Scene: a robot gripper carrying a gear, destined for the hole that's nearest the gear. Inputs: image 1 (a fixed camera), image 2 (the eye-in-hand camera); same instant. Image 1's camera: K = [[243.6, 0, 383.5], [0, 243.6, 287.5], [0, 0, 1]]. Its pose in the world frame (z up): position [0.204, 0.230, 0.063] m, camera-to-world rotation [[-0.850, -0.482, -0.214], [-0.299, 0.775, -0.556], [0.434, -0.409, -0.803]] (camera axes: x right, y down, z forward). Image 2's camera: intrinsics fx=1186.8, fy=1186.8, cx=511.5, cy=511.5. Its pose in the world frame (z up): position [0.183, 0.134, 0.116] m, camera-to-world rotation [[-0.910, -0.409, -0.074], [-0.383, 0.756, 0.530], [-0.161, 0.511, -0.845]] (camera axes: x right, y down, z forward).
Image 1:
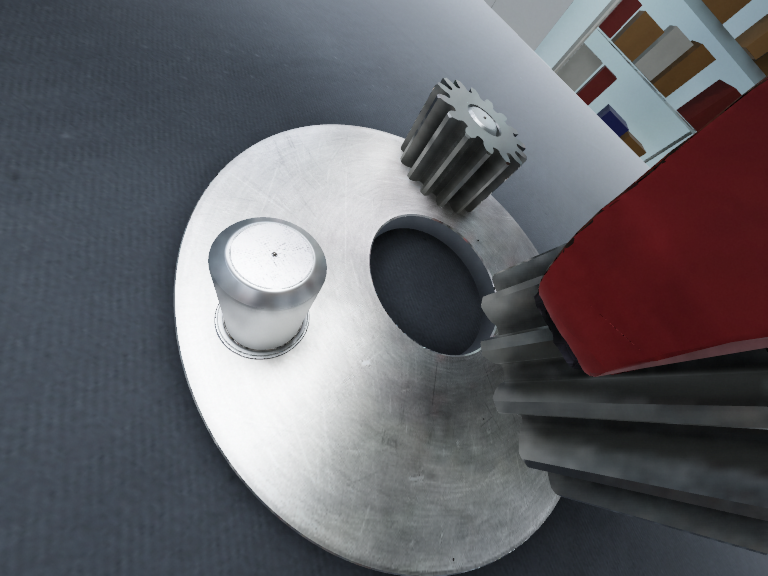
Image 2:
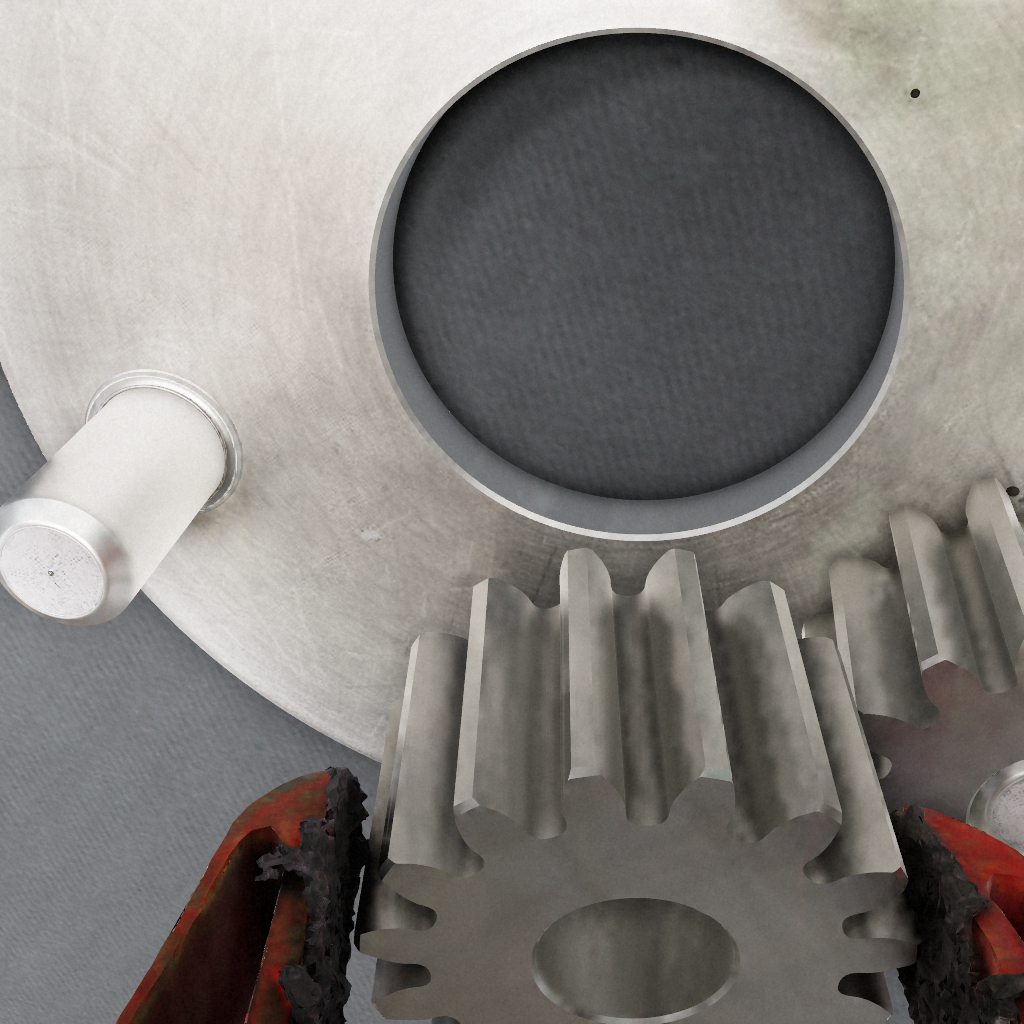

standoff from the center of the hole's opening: 23.5 mm
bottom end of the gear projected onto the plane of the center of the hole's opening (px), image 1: (465, 377)
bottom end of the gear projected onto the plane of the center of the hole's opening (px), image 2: (637, 585)

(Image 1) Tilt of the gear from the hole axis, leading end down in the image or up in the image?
up

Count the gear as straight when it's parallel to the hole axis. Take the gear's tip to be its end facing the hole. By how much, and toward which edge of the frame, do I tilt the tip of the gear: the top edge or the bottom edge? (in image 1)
6° toward the bottom edge
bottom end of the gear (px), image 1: (546, 364)

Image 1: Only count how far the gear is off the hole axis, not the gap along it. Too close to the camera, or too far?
Too close.

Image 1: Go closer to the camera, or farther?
Farther.
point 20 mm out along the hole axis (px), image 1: (487, 243)

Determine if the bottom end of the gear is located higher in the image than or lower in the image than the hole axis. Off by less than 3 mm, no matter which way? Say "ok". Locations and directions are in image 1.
lower

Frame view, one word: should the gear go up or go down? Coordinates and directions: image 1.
up
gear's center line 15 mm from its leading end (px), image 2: (627, 857)
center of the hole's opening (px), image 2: (629, 313)
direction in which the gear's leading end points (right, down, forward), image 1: [-0.55, 0.34, 0.76]
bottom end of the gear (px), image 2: (619, 727)
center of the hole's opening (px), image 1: (440, 277)
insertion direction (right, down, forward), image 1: [-0.43, 0.41, 0.80]

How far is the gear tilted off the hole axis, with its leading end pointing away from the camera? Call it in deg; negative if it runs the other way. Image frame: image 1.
-6

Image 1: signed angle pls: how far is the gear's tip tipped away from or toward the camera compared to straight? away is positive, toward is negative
-6°
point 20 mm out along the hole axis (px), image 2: (610, 403)
